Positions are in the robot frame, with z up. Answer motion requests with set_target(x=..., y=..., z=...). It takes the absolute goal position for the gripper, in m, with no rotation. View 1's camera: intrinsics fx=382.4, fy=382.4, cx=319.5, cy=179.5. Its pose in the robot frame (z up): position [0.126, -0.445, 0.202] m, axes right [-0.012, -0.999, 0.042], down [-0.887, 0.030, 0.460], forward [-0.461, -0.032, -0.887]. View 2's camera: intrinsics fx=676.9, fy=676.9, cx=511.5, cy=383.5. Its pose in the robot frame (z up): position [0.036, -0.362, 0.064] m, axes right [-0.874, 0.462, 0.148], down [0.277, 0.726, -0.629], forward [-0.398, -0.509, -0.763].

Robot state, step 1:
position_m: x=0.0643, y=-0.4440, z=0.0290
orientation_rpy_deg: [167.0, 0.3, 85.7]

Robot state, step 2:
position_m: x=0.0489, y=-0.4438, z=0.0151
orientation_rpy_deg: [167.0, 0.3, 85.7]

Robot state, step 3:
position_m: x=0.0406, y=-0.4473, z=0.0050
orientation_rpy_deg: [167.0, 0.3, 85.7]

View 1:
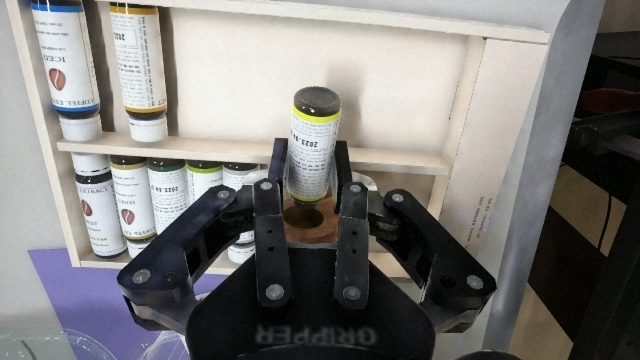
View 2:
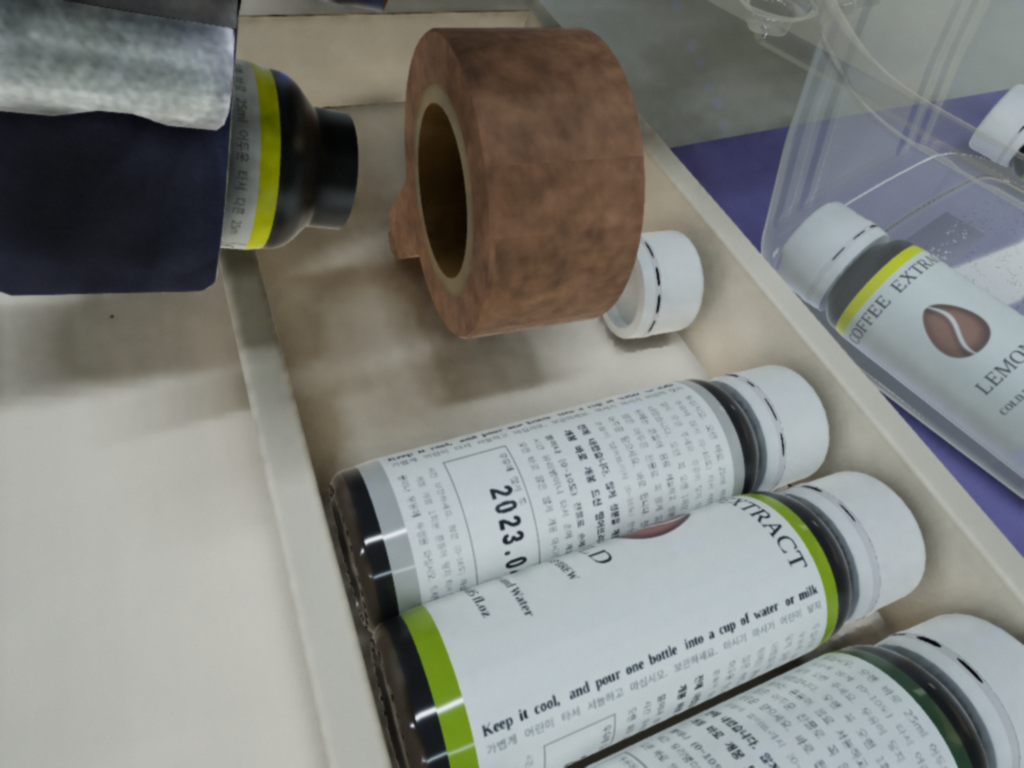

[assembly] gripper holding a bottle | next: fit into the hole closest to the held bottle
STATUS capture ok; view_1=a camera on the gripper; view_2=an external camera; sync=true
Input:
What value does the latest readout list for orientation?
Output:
[167.0, 0.3, 85.7]
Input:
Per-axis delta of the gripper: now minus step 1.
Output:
x=-0.0237, y=-0.0033, z=-0.0240
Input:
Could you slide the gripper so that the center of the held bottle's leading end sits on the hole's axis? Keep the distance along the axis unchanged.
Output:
set_target(x=0.0406, y=-0.4474, z=-0.0003)
